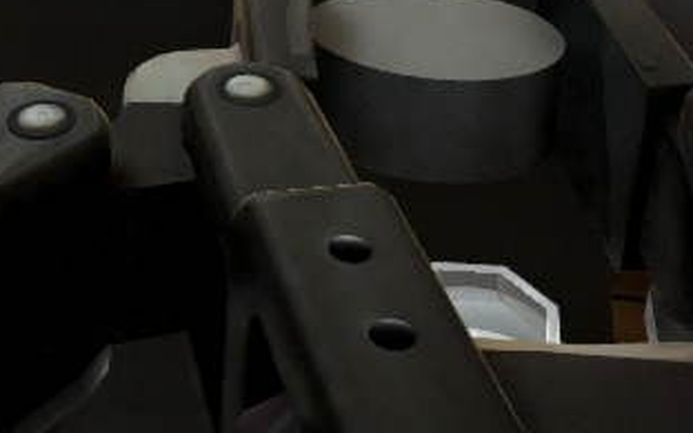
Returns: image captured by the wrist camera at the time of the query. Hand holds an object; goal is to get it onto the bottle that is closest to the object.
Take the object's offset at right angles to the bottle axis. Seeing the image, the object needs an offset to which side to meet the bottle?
The right

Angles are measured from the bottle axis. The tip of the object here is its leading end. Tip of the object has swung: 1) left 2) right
1

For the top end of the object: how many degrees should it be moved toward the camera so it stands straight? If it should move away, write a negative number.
+15°

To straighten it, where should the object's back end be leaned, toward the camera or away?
It should be leaned toward the camera.

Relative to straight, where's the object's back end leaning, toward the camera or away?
It's leaning away from the camera.
